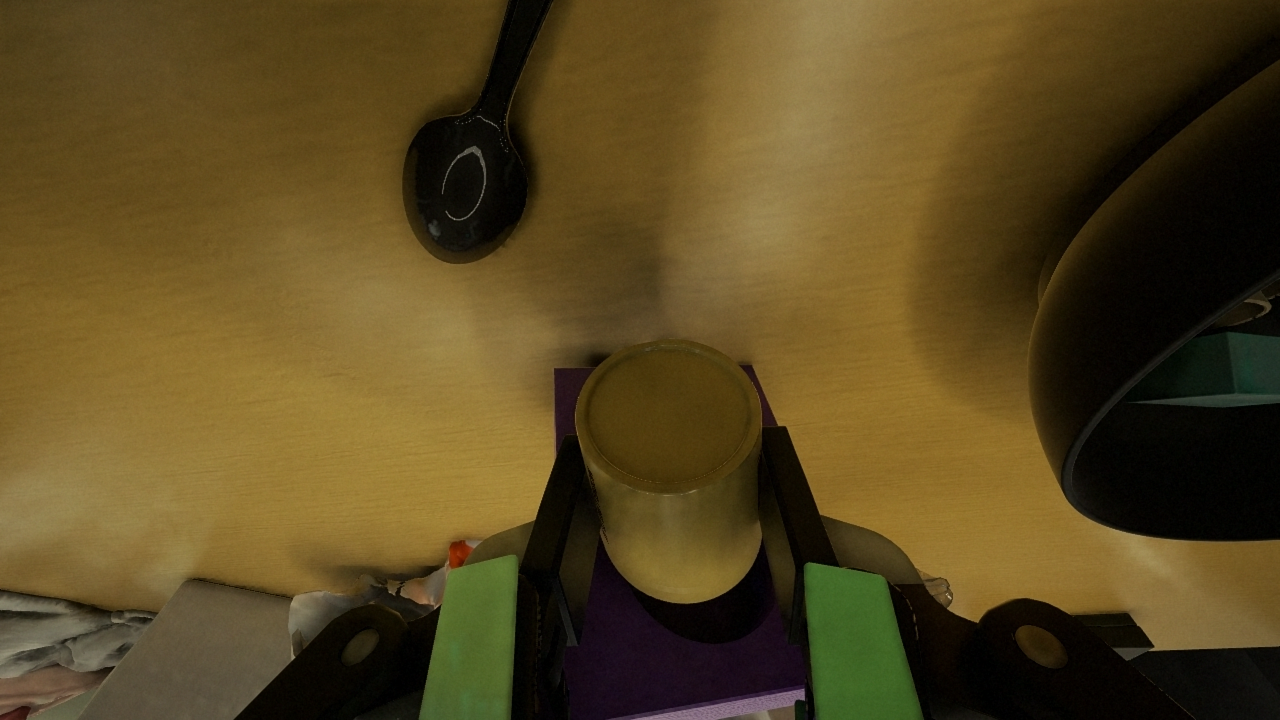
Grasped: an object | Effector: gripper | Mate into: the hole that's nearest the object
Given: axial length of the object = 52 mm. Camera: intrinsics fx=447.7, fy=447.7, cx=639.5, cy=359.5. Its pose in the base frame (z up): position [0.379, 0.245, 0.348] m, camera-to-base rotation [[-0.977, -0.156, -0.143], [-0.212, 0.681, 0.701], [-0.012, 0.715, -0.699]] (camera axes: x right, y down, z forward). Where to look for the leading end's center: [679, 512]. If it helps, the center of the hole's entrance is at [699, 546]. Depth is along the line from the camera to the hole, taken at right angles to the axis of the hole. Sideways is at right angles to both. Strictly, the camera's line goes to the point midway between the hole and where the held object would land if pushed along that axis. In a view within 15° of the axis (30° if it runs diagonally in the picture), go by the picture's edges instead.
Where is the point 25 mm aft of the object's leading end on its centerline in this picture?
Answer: [673, 468]

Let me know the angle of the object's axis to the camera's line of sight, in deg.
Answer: 24

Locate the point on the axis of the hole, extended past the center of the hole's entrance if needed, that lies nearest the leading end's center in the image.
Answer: [710, 528]

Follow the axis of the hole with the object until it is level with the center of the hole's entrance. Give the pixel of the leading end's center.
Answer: [671, 530]

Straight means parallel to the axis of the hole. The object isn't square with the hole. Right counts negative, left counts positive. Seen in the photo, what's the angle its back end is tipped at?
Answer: 12°

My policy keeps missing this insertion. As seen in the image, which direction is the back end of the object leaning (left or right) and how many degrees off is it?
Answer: Left, 12 degrees

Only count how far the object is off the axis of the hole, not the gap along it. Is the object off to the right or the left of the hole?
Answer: It's off to the left.

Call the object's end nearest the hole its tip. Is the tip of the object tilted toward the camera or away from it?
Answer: away

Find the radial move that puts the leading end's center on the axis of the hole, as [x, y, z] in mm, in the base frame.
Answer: [-8.5, -0.6, 4.0]

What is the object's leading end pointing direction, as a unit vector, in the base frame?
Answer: [-0.32, 0.95, -0.02]
